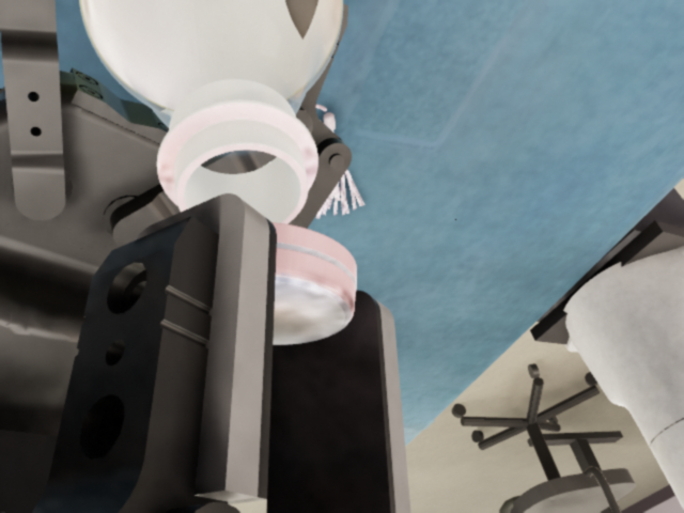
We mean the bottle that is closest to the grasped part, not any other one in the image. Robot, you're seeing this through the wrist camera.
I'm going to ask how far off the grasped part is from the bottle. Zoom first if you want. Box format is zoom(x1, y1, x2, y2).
zoom(50, 0, 470, 420)
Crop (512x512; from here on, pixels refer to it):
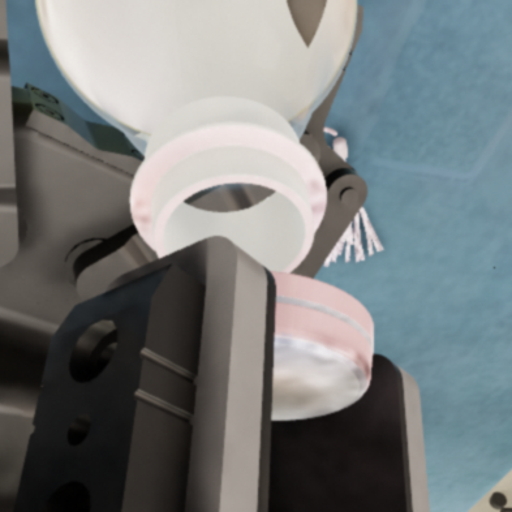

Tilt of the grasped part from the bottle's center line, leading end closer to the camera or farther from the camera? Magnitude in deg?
11° closer

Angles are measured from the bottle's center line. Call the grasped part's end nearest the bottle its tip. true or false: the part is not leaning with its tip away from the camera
true

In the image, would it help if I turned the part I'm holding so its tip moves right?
No

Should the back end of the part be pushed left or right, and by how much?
Right, 12°

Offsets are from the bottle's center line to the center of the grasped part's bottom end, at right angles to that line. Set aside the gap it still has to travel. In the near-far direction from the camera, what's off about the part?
It's too near the camera.
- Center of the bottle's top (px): (236, 238)
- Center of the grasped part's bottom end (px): (267, 326)
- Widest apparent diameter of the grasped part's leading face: 215 px
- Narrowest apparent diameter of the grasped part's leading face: 100 px
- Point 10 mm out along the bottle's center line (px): (243, 286)
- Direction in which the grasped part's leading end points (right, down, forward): [0.02, -0.87, 0.49]
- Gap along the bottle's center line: 21.3 mm
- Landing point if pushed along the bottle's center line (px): (249, 218)
